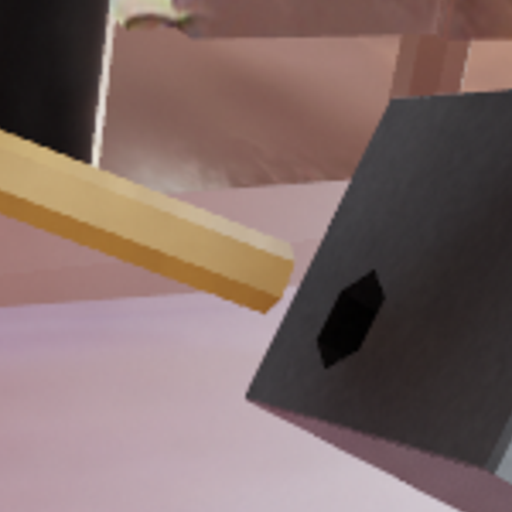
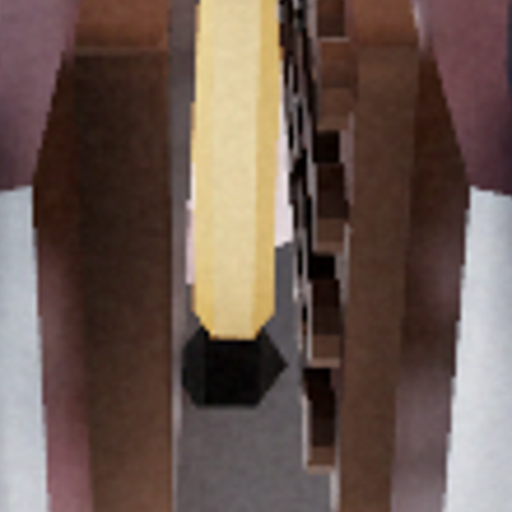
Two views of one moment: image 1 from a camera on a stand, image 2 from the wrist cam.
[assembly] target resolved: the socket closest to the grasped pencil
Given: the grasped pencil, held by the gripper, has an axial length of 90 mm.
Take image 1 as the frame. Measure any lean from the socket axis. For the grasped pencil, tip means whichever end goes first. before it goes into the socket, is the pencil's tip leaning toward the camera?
yes
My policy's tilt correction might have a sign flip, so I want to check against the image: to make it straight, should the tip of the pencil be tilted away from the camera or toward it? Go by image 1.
The tip should be tilted away from the camera.
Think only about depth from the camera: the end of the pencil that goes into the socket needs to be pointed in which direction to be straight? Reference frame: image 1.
Away from the camera
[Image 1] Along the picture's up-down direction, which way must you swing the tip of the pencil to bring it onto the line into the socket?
Downward
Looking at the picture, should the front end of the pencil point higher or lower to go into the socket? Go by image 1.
lower
